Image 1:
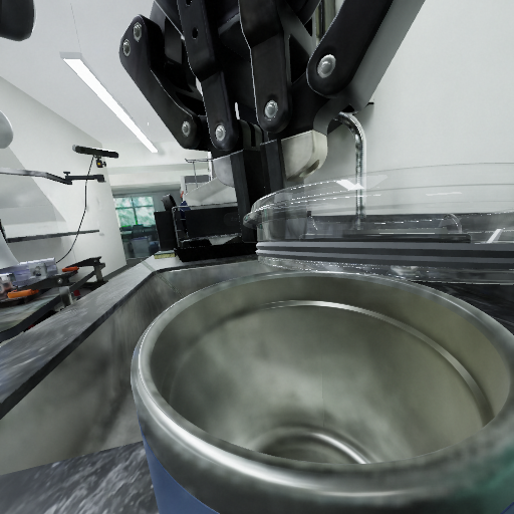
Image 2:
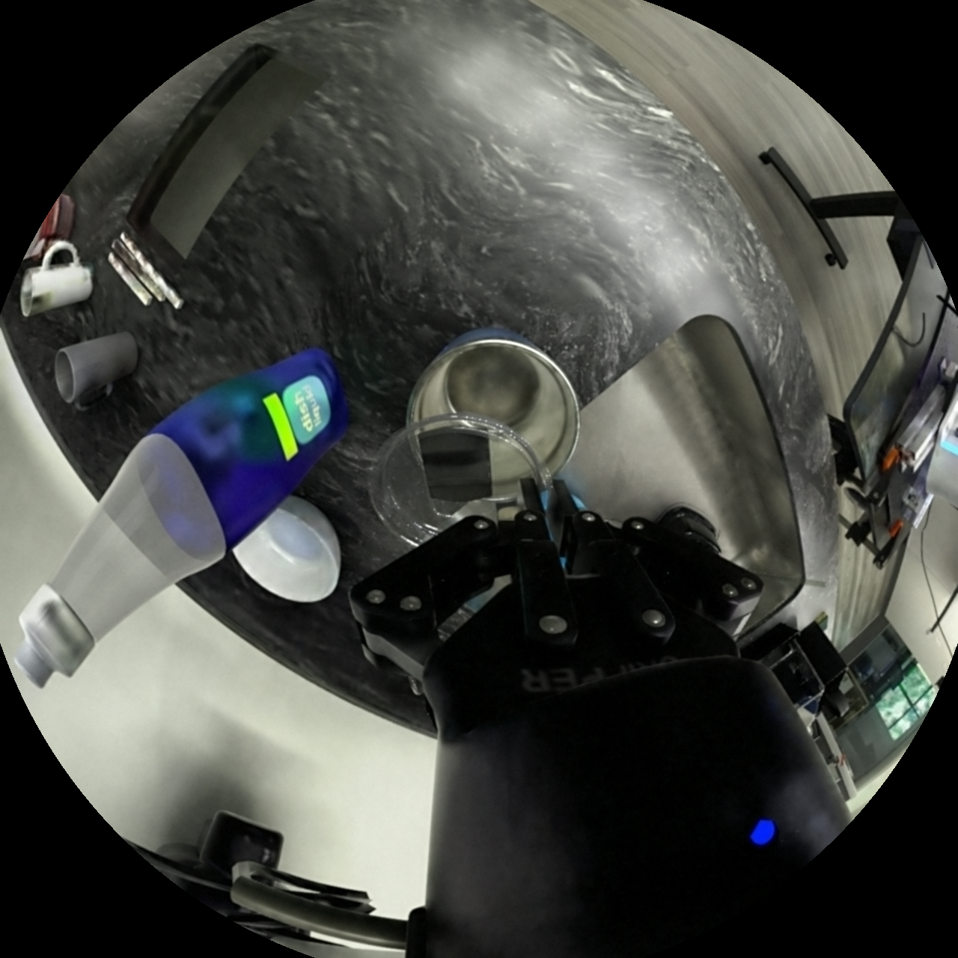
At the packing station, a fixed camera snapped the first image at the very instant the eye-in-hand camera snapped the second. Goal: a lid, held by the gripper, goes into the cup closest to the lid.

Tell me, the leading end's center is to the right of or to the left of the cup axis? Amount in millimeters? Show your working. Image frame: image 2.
Leading end at x=461, y=480, cup at x=494, y=428
Gap along the axis ≈ 7.5 mm
Pushed straight in, it lands at x=462, y=473
Its miss has a component of 30.4 px to the left
Scale that way ≈ 1.94 px/mm
Offset = 30.4 / 1.94 = 15.7 mm
So: Left, 15.7 mm

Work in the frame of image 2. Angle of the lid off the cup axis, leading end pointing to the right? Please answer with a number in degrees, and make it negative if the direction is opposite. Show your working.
Leading end at x=461, y=480
10 mm back along its center line: x=459, y=493
If it were straight, that would be at x=460, y=490
The difference has a component of 0.1 px to the left
At about 2.03 px/mm, that's 0.1 / 2.03 = 0.0 mm
Its back end leans asin(0.0 / 10) = 0° that way
So: 0

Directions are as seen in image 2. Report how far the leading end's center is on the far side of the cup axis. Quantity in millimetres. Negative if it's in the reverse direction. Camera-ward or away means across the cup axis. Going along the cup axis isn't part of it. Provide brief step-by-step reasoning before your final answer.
Image 2: leading end at x=461, y=480, cup at x=494, y=428
Image 1: leading end at x=373, y=264, cup at x=300, y=307
Let g be the gap along the axis, d the offset away from image 2's camera, and s the offset to the right in image 2
s ≈ -15.7 mm
In image 2 it looks 25.4 mm out along the axis: 0.34 g + 0.93 d + 0.13 s = 25.4
In image 1 it looks 14.0 mm out along the axis: 0.91 g + 0.37 d + 0.18 s = 14.0
Solving: g = 7.6 mm, d = 26.7 mm
So: 26.7

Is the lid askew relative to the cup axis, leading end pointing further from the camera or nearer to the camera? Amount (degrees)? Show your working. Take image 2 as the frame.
If it were straight, the lid would be seen about 28° from end-on
It's seen about 39° from end-on
Its back end leans 39 - 28 = 11° further from the camera, so its leading end points nearer to the camera
So: Nearer, 11 deg
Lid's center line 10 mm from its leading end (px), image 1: x=375, y=235
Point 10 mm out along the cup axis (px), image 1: x=298, y=274
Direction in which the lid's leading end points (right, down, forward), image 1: [-0.02, 1.00, 0.05]
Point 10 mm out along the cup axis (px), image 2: x=494, y=435
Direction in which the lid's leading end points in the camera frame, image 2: [0.03, -0.62, 0.79]
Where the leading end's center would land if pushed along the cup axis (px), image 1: x=373, y=285
